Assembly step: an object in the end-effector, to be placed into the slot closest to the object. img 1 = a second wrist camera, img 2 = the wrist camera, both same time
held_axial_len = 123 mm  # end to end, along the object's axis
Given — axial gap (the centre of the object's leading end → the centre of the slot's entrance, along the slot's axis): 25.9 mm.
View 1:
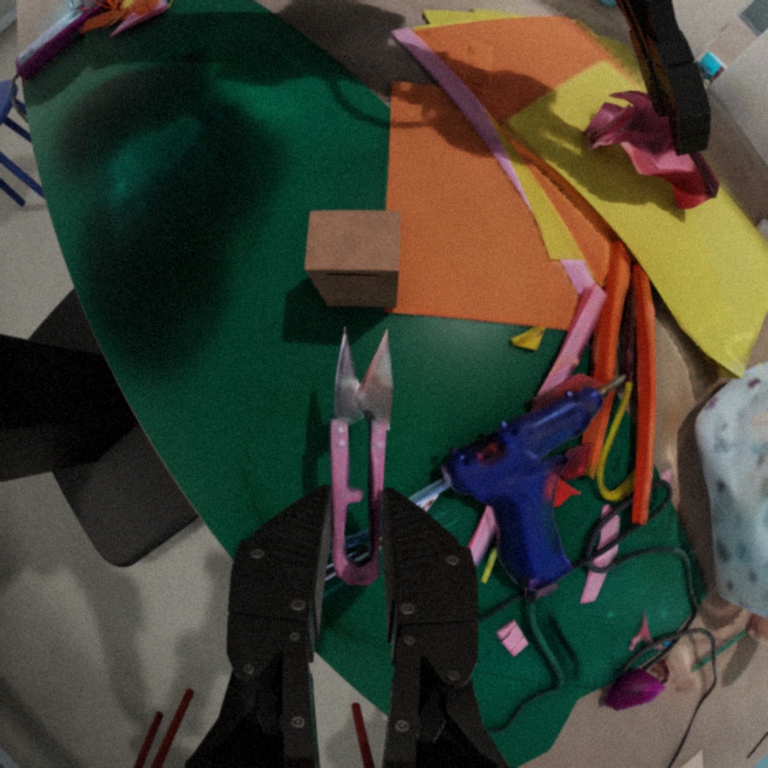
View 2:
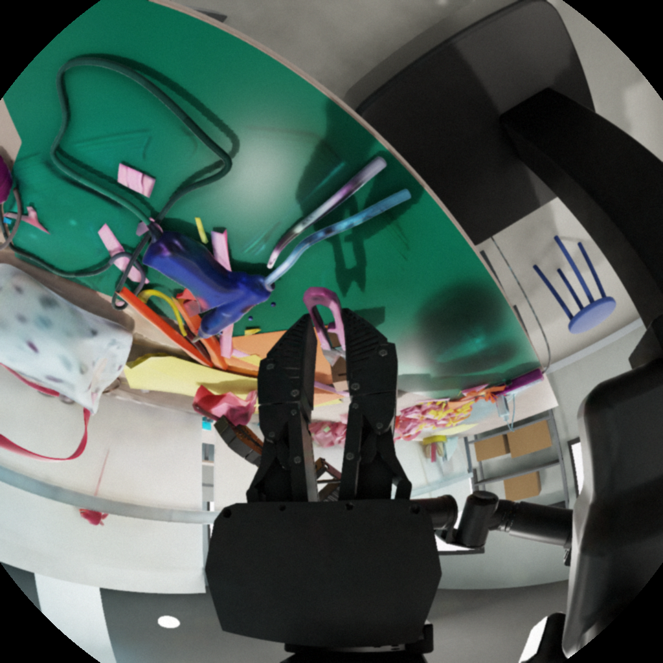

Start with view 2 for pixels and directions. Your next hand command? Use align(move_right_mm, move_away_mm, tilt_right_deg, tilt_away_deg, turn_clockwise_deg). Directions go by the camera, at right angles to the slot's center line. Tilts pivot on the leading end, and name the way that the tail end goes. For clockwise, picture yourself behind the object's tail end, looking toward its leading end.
align(6.8, 0.2, 0, 0, 0)
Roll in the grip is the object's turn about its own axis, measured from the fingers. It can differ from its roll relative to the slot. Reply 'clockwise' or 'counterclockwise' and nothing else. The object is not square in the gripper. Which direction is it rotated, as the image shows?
clockwise
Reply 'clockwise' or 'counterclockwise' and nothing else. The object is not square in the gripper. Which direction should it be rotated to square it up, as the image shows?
counterclockwise
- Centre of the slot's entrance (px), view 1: [354, 274]
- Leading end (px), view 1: [366, 327]
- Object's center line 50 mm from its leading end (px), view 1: [362, 436]
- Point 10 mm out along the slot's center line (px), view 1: [353, 294]
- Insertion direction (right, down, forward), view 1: [0.04, -1.00, 0.05]
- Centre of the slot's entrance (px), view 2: [350, 373]
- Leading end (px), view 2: [341, 366]
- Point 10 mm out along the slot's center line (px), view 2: [349, 370]
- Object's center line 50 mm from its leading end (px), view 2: [333, 343]
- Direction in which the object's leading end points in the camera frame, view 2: [0.17, 0.50, 0.85]
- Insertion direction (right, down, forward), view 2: [0.16, 0.50, 0.85]
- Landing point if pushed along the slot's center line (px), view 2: [344, 375]
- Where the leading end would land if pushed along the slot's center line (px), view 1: [368, 274]
